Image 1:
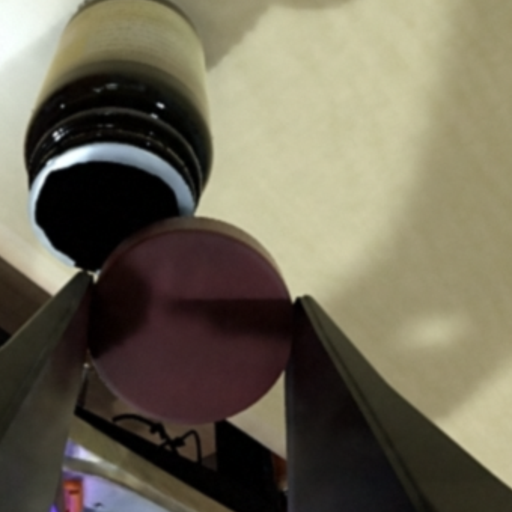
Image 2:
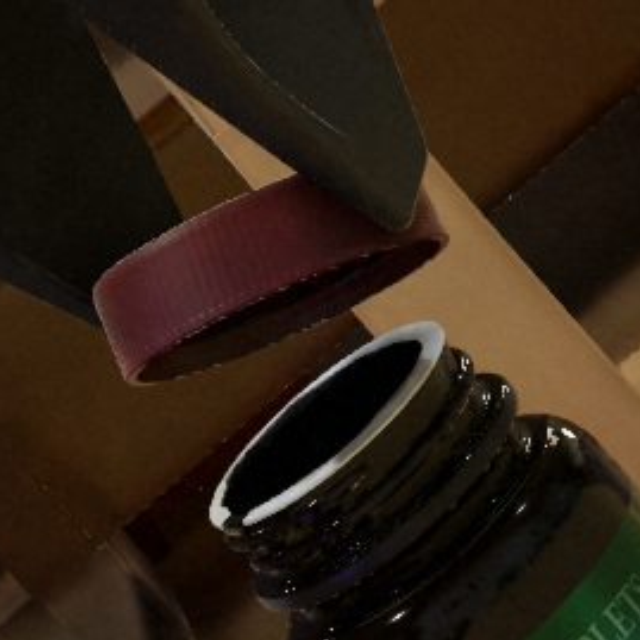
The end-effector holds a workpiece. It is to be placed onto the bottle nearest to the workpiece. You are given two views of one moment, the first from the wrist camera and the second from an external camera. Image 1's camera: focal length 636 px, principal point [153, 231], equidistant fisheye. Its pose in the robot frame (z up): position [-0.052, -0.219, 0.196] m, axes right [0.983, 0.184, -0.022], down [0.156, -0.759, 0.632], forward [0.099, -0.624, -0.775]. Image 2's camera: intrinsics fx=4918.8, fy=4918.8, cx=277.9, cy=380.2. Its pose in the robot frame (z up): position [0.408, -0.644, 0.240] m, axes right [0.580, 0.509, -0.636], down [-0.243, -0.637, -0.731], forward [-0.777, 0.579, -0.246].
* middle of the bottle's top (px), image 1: [110, 216]
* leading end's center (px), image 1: [190, 313]
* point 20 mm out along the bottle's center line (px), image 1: [102, 281]
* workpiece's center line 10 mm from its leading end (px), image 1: [190, 331]
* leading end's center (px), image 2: [289, 312]
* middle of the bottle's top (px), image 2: [323, 421]
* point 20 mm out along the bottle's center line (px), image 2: [216, 298]
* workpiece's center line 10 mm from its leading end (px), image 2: [253, 233]
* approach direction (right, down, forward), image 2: [0.64, 0.73, 0.25]
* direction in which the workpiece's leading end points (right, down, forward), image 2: [0.41, 0.91, -0.12]
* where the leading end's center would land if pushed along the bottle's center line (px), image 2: [386, 424]
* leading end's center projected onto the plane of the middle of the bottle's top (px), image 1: [188, 256]
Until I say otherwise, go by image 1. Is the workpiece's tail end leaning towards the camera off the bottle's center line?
yes
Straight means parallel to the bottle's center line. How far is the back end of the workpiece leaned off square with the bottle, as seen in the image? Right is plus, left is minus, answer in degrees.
-3°
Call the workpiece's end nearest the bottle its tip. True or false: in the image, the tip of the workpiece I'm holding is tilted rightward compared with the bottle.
True
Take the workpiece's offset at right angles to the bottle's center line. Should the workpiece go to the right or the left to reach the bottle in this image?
The left
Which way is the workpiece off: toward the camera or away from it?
Away from the camera, 10.3 mm.
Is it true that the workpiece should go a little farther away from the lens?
No
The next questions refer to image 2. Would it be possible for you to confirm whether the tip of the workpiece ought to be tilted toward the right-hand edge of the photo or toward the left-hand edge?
It ought to be tilted toward the right-hand edge.
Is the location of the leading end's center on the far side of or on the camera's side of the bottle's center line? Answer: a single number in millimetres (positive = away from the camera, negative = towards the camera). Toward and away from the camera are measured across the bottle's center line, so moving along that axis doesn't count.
-19.7
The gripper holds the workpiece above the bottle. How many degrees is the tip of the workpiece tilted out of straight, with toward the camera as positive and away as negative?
+22°
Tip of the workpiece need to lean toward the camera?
No
